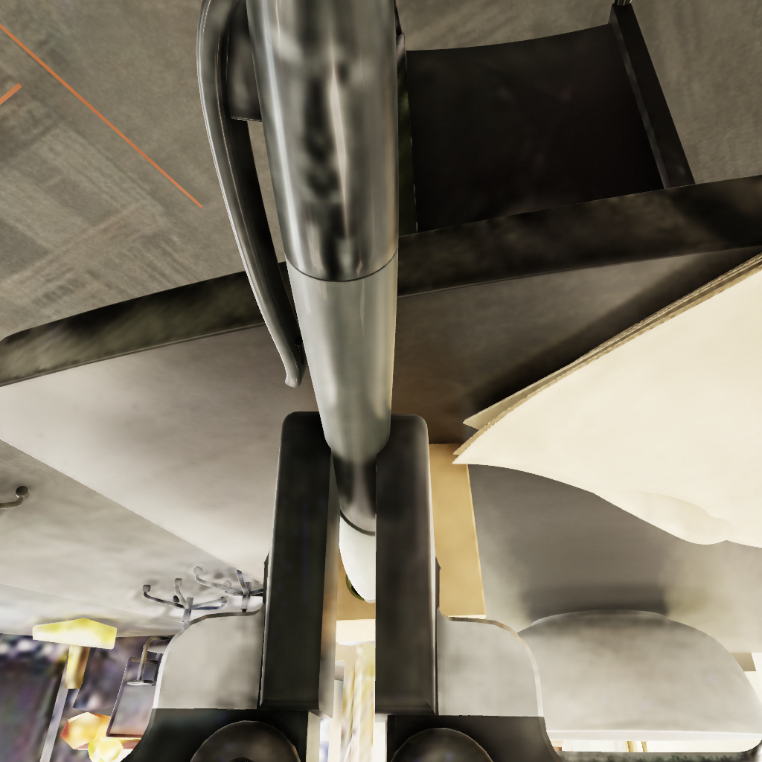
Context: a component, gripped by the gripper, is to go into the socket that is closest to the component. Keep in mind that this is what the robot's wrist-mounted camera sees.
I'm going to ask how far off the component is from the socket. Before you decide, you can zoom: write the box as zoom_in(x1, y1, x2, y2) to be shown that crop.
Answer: zoom_in(280, 520, 450, 690)
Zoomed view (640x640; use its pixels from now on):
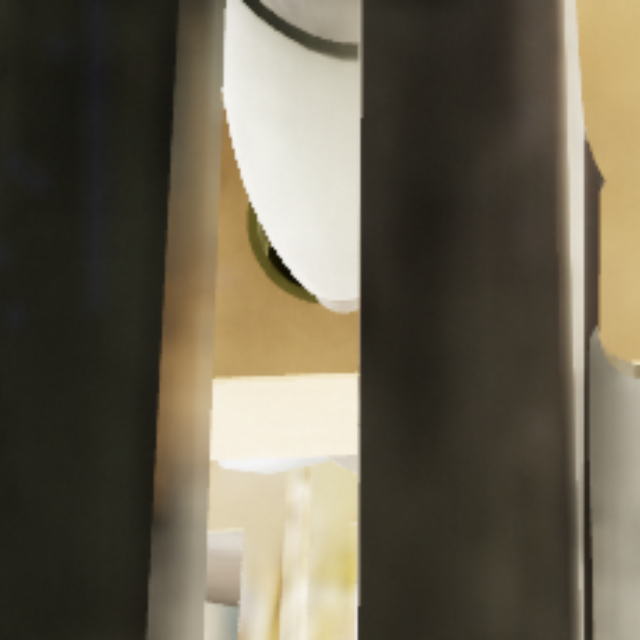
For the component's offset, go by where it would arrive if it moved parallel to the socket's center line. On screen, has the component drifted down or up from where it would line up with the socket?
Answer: Down
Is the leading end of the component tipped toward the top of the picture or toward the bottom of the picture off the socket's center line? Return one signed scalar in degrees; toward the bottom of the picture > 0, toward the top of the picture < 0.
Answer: 3
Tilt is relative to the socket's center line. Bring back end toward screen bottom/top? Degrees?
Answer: Toward screen bottom, 3°
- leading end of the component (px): [343, 282]
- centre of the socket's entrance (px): [330, 217]
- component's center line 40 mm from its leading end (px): [324, 57]
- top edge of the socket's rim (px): [331, 143]
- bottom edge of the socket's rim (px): [329, 293]
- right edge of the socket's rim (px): [403, 217]
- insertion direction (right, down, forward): [0.01, 0.54, 0.84]
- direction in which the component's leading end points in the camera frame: [0.01, 0.58, 0.82]
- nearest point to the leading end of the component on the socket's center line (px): [328, 194]
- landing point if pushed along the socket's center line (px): [345, 302]
